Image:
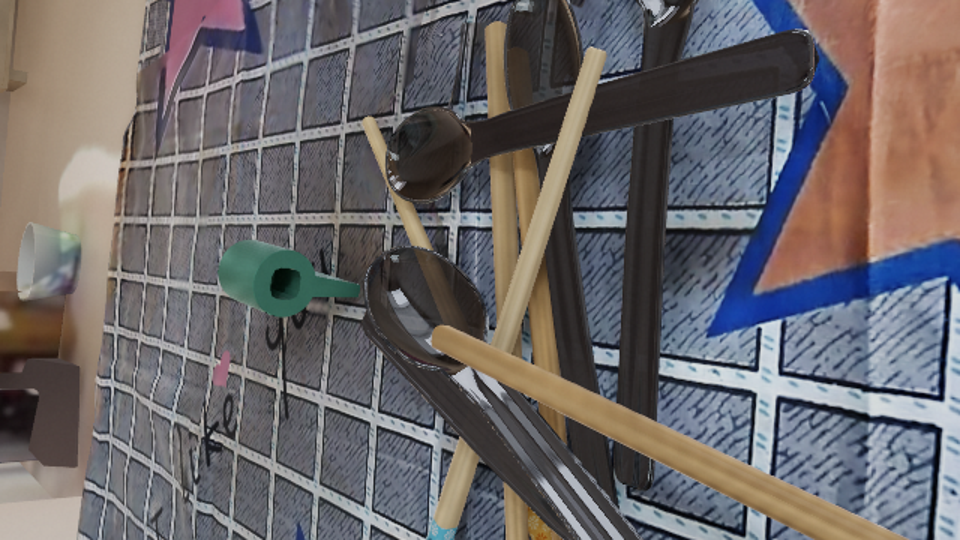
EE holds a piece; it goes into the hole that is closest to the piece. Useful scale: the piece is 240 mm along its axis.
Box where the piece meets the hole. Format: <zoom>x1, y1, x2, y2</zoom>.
<zoom>140, 80, 510, 450</zoom>
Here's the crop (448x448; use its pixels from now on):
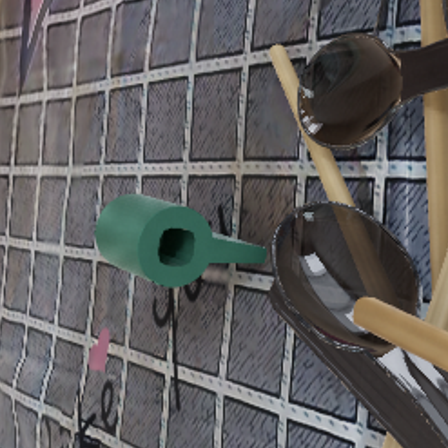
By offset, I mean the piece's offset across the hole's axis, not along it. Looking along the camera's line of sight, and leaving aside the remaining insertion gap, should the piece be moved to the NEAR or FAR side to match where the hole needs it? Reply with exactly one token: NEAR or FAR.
FAR
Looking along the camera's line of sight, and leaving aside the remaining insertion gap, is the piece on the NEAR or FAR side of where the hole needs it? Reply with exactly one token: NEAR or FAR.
NEAR
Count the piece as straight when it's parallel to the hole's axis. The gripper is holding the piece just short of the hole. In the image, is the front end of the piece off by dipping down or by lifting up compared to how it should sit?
up
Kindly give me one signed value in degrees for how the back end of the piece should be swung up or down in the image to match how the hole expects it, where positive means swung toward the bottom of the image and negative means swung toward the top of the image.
-4°
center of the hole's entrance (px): [176, 247]
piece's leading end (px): [363, 310]
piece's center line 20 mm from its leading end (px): [410, 333]
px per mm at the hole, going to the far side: 2.8
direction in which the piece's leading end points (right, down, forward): [-0.57, -0.20, 0.80]
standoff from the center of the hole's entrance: 110 mm
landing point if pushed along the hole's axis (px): [170, 243]
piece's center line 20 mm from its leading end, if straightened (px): [413, 328]
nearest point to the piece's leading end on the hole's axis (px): [371, 315]
